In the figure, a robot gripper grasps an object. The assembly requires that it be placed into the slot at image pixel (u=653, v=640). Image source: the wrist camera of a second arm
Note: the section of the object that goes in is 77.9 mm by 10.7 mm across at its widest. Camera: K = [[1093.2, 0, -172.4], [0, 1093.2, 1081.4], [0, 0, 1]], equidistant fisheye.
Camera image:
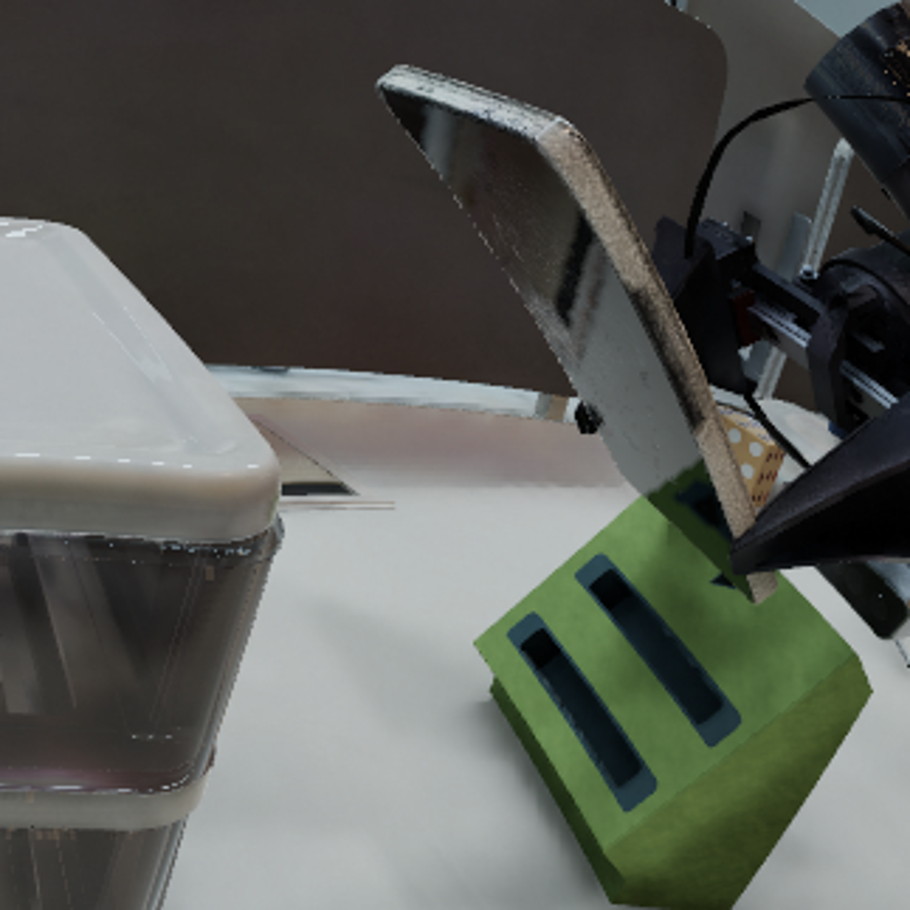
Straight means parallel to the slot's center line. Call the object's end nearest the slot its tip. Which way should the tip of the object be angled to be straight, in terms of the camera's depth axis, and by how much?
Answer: Toward the camera, 6°

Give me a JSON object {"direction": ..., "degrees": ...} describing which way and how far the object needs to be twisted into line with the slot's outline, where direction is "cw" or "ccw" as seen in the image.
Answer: {"direction": "cw", "degrees": 2}

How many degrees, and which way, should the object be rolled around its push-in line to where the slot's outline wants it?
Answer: 2° clockwise.

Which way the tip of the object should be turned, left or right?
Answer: It should be turned to the right.

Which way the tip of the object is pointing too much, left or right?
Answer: It points too much to the left.

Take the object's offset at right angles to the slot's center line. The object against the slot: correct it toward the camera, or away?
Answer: toward the camera

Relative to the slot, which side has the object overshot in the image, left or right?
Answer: Right

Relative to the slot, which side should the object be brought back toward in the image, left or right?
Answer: Left
